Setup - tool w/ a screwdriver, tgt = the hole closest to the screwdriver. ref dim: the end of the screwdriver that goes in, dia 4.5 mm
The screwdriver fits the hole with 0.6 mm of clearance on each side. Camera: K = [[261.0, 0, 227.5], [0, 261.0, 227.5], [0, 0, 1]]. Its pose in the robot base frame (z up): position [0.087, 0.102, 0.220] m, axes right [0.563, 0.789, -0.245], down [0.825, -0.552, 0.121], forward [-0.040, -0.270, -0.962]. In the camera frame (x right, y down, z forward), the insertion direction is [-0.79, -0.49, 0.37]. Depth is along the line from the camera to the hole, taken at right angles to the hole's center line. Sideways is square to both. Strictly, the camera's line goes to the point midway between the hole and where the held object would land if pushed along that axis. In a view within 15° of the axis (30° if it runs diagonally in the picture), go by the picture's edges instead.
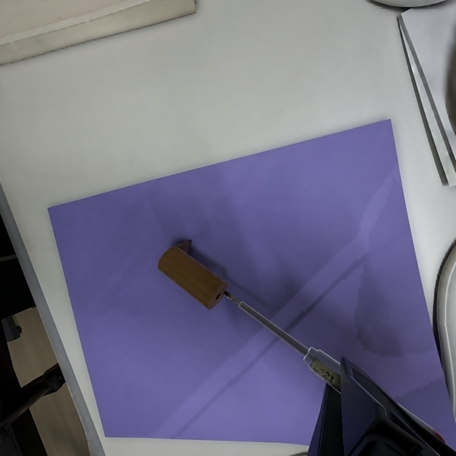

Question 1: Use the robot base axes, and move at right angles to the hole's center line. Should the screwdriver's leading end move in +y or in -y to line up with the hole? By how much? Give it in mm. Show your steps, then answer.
Move down in the image ≈ 5.0 mm, along [0.32, -0.84, 0.44]
Move away from the camera ≈ 0.3 mm, along [0.39, -0.31, -0.87]
y: 5.0 × -0.84 + 0.3 × -0.31 = -4.3 mm
Answer: -y, 4.3 mm
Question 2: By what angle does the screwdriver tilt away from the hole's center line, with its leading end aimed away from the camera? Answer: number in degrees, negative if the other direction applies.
0
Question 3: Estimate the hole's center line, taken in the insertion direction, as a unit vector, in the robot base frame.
[-0.86, -0.45, -0.23]
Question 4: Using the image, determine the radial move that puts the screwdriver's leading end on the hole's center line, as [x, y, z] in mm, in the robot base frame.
[1.7, -4.3, 1.9]
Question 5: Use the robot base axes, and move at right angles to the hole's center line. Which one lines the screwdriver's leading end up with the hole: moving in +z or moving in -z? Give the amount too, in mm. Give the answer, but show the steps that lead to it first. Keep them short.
Move down in the image ≈ 5.0 mm, along [0.32, -0.84, 0.44]
Move away from the camera ≈ 0.3 mm, along [0.39, -0.31, -0.87]
z: 5.0 × 0.44 + 0.3 × -0.87 = 1.9 mm
Answer: +z, 1.9 mm
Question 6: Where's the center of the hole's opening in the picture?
(218, 296)
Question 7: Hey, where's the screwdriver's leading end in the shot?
(224, 291)
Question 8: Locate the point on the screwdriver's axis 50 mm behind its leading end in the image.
(284, 336)
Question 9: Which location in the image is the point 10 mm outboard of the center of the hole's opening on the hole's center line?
(229, 304)
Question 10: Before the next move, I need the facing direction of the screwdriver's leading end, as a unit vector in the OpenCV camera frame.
[-0.79, -0.49, 0.37]
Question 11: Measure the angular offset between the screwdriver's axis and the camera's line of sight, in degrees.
75°
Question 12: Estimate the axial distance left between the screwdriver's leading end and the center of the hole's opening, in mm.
1.8 mm
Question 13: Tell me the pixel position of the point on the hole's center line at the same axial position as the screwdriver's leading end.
(220, 297)
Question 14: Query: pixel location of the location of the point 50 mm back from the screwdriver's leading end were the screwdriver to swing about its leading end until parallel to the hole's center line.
(284, 336)
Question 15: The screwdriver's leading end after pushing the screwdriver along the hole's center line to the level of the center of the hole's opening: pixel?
(222, 290)
